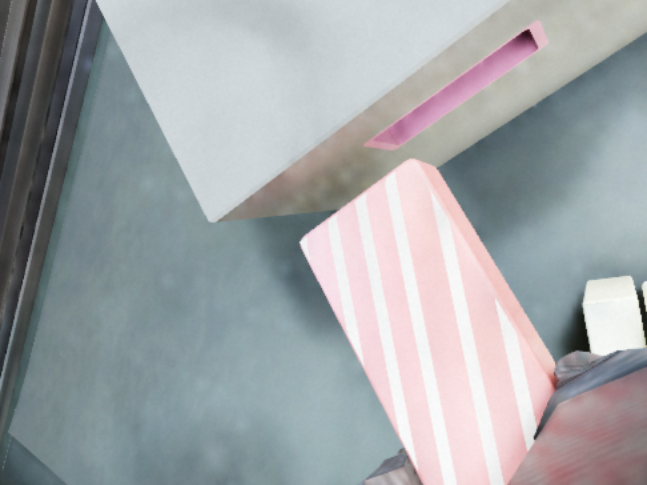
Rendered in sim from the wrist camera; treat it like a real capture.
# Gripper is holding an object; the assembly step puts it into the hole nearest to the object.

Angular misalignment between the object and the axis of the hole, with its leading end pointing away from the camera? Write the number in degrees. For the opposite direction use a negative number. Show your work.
Leading end at (364, 201)
30 mm back along its center line: (455, 364)
If it were straight, that would be at (453, 362)
The difference has a component of 4.4 px closer to the camera
At about 1.26 px/mm, that's 4.4 / 1.26 = 3.5 mm
Its rear end leans asin(3.5 / 30) = 7° that way, so its leading end points farther from the camera
Answer: +7
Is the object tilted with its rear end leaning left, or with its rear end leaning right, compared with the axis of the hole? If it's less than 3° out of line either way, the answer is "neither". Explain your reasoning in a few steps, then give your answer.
Leading end at (364, 201)
30 mm back along its center line: (455, 364)
If it were straight, that would be at (453, 362)
The difference has a component of 3.8 px right
At about 6.31 px/mm, that's 3.8 / 6.31 = 0.6 mm
Its rear end leans asin(0.6 / 30) = 1° that way, so its leading end points left
Answer: neither
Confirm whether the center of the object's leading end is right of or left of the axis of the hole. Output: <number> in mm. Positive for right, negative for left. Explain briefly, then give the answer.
Leading end at (364, 201), hole at (455, 94)
Gap along the axis ≈ 8.4 mm
Pushed straight in, it lands at (340, 158)
Its miss has a component of 131.8 px left
Scale that way ≈ 6.02 px/mm
Offset = 131.8 / 6.02 = 21.9 mm
Answer: -21.9
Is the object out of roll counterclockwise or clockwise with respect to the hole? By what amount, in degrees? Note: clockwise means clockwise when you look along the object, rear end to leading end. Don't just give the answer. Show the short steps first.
Across its leading end, its midline runs from (310, 240) to (423, 158)
Matched to the hole, that would run from (311, 240) to (423, 157)
So it's rolled about 1° clockwise
Answer: clockwise, 1°
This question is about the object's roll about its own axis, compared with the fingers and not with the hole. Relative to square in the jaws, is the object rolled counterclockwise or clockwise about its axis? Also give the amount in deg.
clockwise, 1°
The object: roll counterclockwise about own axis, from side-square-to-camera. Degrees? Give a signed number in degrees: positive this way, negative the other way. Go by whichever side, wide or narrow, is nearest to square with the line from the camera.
+21
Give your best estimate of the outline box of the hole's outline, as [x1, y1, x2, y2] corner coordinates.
[371, 27, 539, 145]
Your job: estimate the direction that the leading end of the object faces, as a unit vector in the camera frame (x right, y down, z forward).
[-0.47, -0.85, 0.23]
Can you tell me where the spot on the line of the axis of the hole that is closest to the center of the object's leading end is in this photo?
(480, 136)
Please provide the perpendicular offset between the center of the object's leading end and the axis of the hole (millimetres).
22.1 mm
